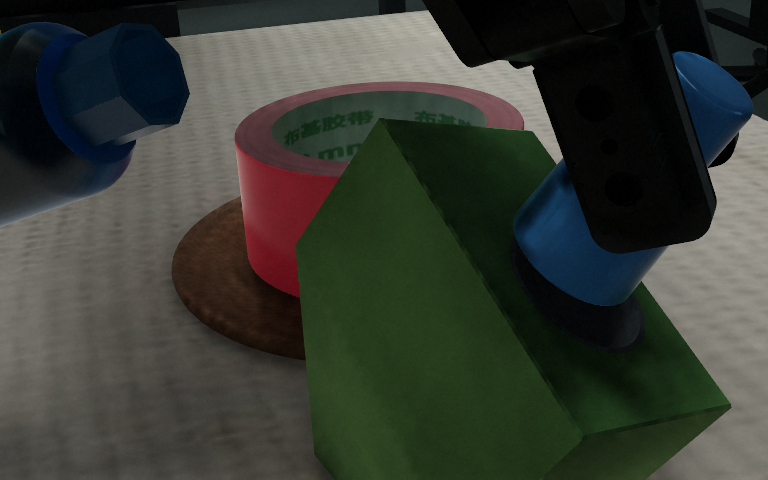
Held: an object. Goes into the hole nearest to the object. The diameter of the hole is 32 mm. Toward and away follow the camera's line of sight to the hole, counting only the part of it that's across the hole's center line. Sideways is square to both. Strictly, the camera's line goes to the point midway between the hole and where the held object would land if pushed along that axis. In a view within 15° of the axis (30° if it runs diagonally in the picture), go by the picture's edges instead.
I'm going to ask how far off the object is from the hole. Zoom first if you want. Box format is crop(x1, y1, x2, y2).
crop(348, 0, 768, 420)
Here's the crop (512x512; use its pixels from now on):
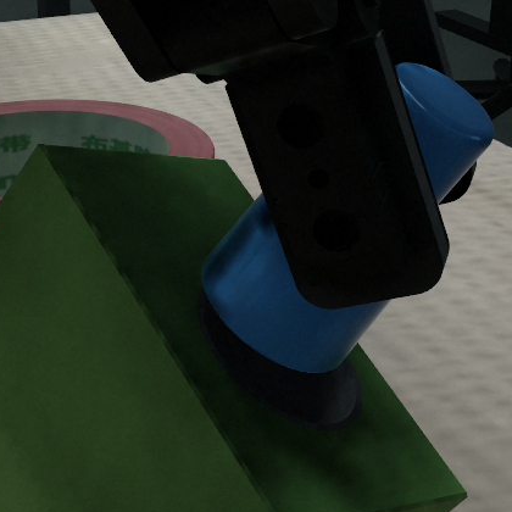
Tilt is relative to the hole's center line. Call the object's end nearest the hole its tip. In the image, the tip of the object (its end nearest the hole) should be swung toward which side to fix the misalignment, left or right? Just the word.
left
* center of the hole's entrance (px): [280, 349]
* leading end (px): [273, 309]
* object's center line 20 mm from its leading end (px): [341, 226]
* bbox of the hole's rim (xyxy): [203, 281, 356, 423]
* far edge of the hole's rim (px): [310, 316]
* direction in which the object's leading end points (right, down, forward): [-0.45, 0.68, 0.58]
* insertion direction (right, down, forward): [-0.48, 0.66, 0.58]
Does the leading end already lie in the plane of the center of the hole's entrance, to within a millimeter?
no
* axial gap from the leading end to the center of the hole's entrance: 5.6 mm
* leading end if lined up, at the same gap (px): [300, 329]
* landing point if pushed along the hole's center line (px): [254, 330]
